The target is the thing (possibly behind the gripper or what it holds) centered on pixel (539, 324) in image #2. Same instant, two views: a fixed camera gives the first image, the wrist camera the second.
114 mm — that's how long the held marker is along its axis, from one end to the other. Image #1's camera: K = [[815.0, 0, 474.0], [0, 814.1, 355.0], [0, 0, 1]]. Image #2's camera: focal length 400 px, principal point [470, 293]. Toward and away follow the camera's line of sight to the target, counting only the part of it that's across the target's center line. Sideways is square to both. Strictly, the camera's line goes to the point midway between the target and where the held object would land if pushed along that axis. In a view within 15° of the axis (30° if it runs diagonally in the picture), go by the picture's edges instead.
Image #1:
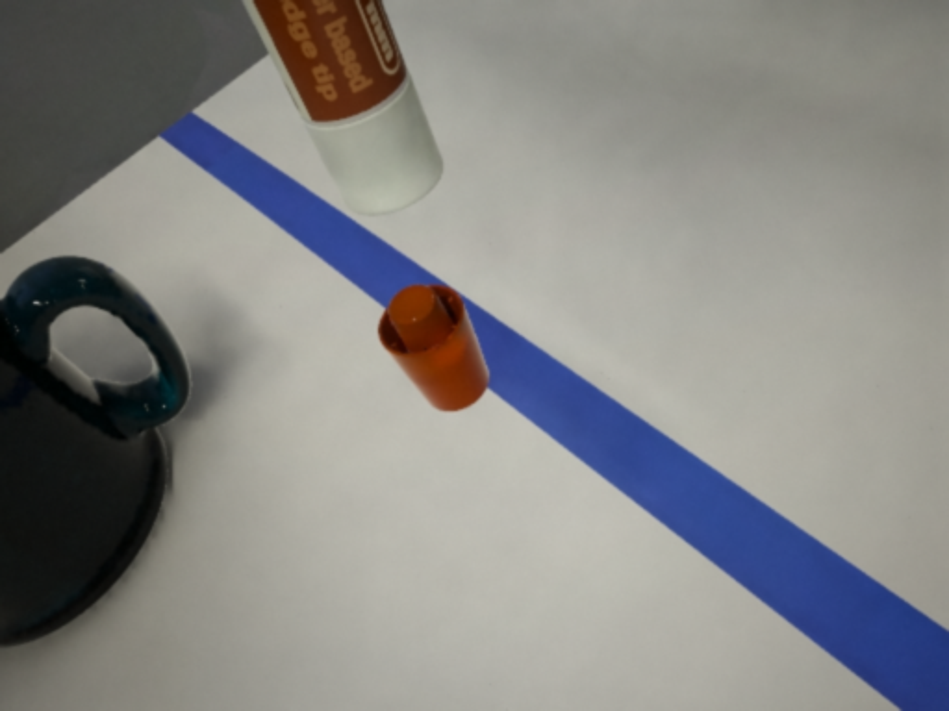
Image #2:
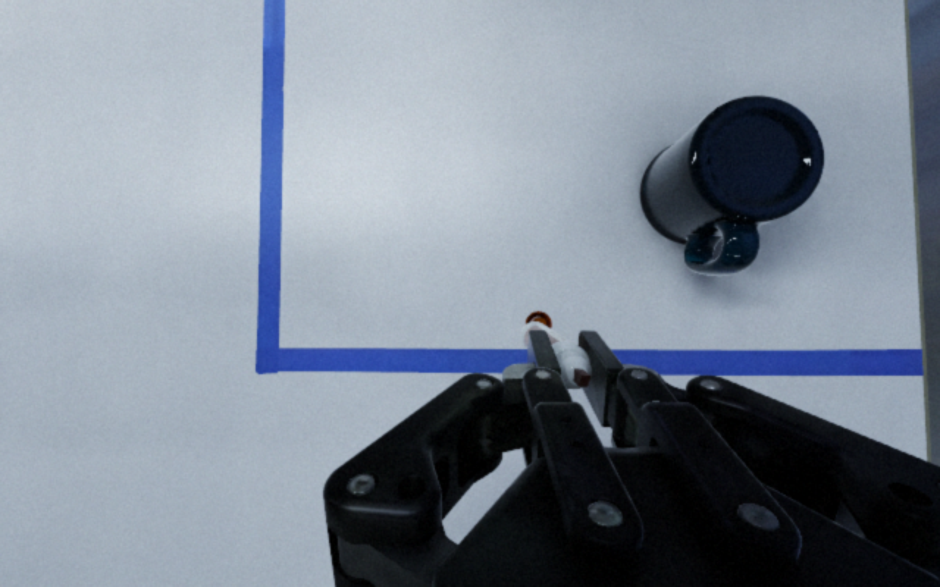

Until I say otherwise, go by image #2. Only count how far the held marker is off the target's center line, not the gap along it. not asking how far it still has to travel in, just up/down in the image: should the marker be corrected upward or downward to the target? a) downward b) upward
b
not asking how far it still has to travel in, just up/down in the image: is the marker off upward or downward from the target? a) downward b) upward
a
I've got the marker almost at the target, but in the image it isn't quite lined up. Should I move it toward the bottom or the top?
top
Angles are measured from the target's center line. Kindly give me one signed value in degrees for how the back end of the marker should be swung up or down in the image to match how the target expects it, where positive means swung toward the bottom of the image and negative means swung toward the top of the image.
-3.6°
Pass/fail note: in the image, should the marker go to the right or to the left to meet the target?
To the right
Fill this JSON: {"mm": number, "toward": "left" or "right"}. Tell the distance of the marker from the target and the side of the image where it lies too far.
{"mm": 6, "toward": "left"}
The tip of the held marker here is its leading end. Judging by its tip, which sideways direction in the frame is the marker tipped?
Left
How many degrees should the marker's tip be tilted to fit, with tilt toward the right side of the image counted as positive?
3.0°
